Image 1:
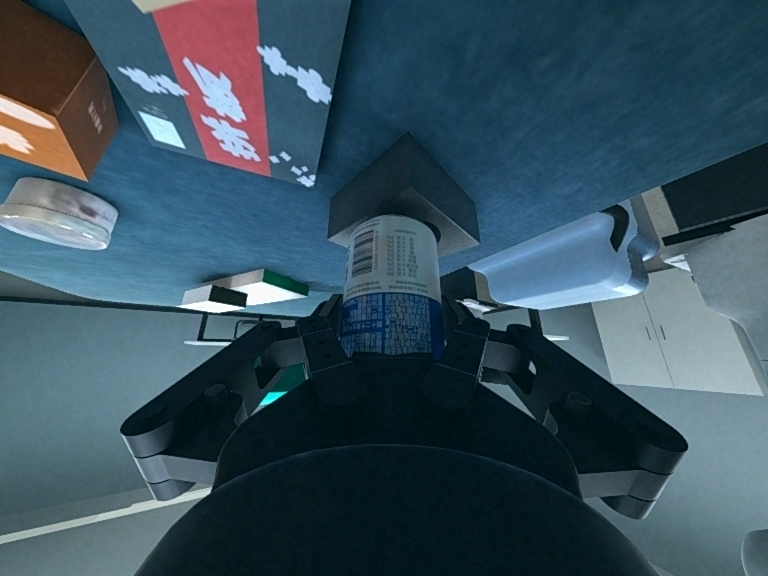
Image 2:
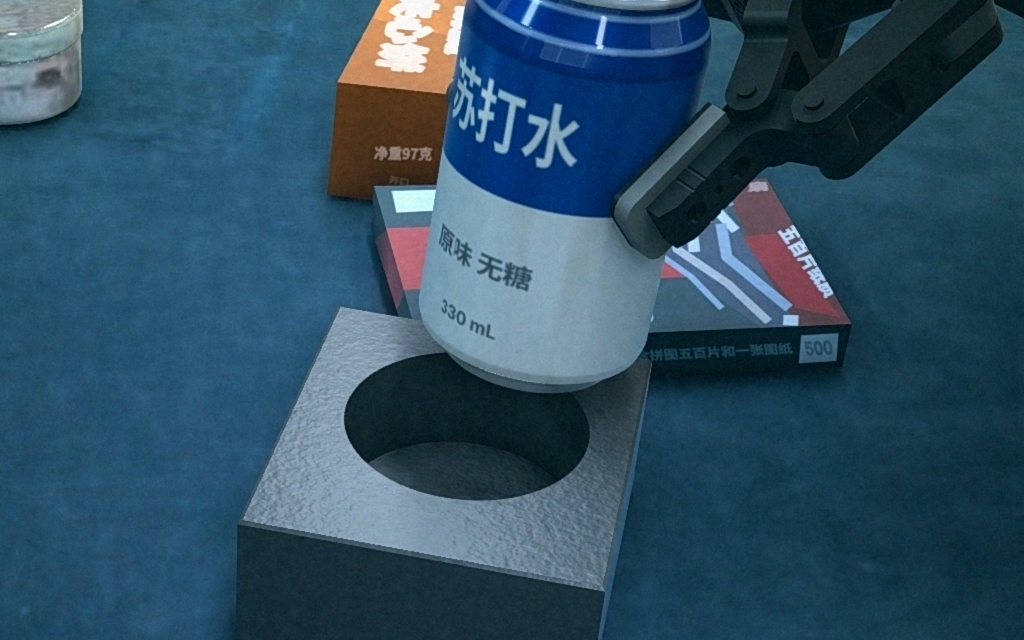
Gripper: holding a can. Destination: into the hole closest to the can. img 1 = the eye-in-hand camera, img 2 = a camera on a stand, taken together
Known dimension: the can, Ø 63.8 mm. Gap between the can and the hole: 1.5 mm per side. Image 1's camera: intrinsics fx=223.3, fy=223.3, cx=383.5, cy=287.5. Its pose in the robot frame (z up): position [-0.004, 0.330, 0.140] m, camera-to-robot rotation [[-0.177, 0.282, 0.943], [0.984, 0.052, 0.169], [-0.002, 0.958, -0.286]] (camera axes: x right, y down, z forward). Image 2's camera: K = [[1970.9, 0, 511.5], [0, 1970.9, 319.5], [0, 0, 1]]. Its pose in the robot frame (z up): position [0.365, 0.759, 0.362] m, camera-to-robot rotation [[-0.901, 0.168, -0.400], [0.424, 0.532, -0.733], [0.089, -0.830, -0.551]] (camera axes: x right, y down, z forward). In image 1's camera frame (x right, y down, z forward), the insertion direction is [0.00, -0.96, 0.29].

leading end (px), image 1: [392, 235]
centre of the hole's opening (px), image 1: [401, 240]
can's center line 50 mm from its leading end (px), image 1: [391, 298]
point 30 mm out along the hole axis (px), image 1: [402, 272]
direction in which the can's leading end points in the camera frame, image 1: [0.02, -0.93, 0.38]
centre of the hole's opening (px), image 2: [467, 422]
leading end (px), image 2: [527, 347]
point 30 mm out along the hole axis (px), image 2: [476, 331]
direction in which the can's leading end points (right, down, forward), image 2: [-0.16, 0.86, 0.49]
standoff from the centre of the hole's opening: 10.6 mm
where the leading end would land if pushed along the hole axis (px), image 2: [523, 378]
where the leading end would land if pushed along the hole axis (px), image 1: [392, 223]

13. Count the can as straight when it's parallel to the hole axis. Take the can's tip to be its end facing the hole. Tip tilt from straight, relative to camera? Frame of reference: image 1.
6° away from the camera.

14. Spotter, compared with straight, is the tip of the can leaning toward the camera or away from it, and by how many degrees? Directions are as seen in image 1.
Away from the camera, 6°

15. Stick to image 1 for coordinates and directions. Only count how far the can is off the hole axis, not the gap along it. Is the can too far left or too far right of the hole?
left

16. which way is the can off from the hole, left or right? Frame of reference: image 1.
left

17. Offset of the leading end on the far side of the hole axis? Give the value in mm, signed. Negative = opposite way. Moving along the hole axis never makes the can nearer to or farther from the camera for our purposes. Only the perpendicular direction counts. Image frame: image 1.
-26.3

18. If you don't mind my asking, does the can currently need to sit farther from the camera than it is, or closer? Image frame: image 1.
farther

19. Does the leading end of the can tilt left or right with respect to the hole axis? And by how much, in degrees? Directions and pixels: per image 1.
right, 1 degree

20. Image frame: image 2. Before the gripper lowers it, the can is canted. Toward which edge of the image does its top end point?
Right

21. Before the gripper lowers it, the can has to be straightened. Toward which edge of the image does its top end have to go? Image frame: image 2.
Left
